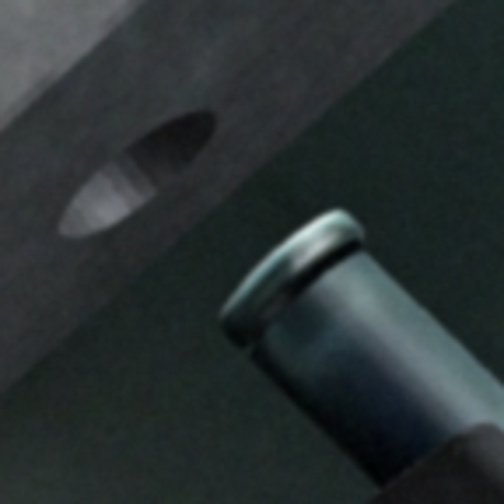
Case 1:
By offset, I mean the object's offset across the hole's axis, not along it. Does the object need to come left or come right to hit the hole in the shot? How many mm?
Left, 4.4 mm
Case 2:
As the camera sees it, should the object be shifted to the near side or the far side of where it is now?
the near side
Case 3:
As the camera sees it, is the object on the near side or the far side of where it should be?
the far side
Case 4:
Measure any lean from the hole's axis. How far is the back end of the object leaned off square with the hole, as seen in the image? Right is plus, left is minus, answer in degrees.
5°
